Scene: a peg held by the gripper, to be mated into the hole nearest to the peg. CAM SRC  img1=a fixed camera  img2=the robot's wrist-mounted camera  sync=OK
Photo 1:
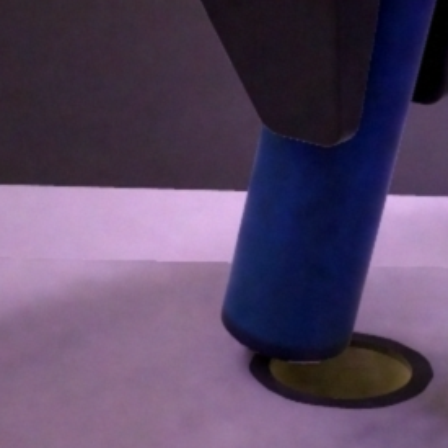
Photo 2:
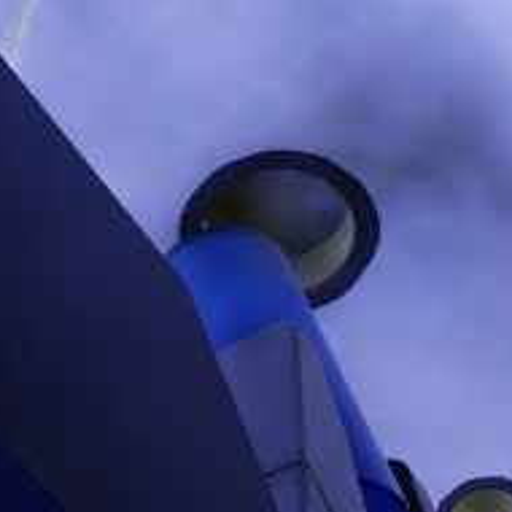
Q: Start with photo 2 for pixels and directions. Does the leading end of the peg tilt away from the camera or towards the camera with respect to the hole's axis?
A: away
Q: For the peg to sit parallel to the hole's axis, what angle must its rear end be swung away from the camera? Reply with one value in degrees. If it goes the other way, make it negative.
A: 6
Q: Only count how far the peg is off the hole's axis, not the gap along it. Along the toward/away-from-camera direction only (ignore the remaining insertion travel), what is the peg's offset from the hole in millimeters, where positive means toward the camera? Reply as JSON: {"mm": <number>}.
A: {"mm": -4.5}
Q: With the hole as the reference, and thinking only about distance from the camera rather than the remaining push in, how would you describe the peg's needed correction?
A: Closer to the camera
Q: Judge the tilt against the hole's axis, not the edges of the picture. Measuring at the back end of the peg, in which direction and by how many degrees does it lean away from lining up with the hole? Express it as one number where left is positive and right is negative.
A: -10°
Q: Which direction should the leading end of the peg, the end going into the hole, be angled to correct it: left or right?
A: right
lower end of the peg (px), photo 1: (285, 328)
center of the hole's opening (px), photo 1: (341, 368)
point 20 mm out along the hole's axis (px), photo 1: (349, 212)
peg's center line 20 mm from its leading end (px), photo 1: (319, 185)
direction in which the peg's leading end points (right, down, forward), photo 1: [-0.25, 0.84, 0.48]
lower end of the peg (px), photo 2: (220, 287)
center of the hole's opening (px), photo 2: (278, 235)
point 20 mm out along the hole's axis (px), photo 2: (287, 342)
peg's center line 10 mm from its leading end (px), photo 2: (238, 331)
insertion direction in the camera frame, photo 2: [-0.01, -0.53, 0.85]
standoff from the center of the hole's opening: 2.9 mm
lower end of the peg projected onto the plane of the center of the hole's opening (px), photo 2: (219, 272)
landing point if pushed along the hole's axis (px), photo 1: (284, 350)
